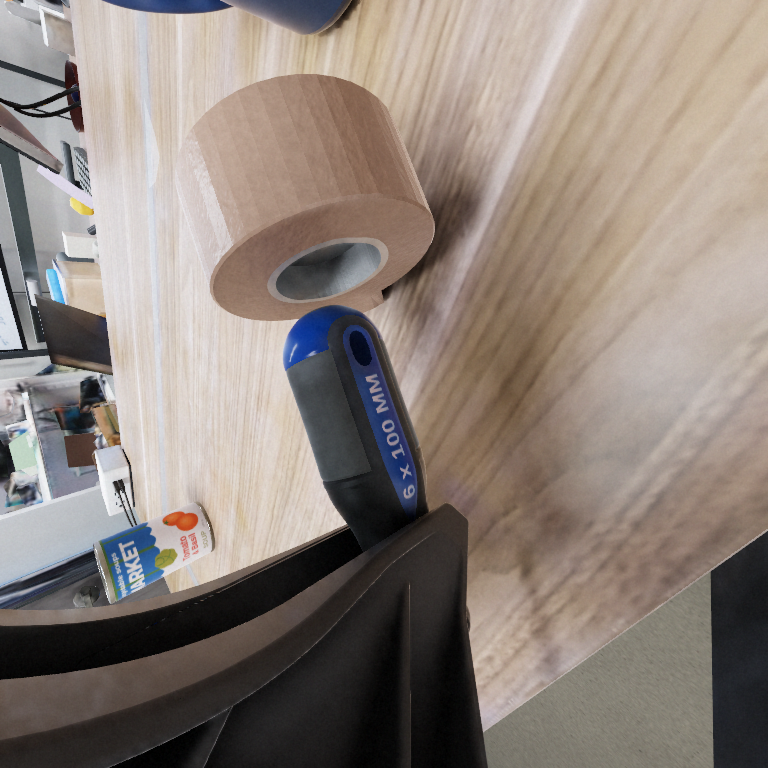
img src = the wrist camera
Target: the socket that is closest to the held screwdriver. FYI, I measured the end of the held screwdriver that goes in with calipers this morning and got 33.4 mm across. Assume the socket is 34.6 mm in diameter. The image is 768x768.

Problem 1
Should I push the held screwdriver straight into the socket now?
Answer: No. Move the held screwdriver 7.1 mm right and 6.3 mm to the near side. Then push it straight in.

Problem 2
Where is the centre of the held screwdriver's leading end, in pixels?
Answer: [320, 312]

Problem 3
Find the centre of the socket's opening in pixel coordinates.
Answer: [330, 274]

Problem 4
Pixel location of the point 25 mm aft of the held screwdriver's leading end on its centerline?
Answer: [344, 382]

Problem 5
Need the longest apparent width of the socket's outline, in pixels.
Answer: 110

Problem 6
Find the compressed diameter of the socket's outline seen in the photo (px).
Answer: 48

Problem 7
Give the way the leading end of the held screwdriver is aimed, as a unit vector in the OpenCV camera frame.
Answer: [-0.33, -0.94, 0.05]

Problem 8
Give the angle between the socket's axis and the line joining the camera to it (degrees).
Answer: 66

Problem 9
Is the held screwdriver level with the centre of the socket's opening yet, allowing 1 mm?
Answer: no

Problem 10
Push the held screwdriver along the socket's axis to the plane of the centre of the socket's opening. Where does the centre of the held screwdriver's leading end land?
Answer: [312, 288]
